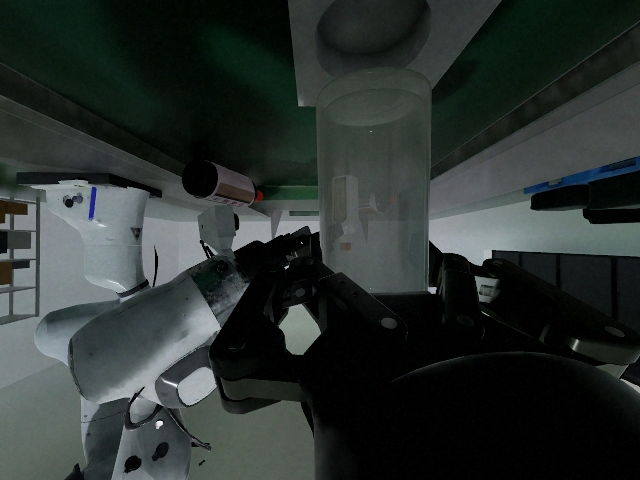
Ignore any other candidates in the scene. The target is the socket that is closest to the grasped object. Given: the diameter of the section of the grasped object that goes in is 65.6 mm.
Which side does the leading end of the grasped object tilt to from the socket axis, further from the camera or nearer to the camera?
Nearer

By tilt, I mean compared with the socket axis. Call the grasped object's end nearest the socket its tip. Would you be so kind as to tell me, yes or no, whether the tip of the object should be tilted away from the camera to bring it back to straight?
Yes
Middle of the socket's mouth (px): (369, 44)
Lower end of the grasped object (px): (370, 97)
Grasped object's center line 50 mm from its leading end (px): (370, 182)
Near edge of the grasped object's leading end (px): (369, 64)
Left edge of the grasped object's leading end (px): (317, 104)
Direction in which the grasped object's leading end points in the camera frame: [-0.03, -0.99, -0.11]
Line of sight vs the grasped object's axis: 66°
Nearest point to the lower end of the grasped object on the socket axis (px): (369, 96)
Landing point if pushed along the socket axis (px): (369, 44)
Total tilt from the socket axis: 7°
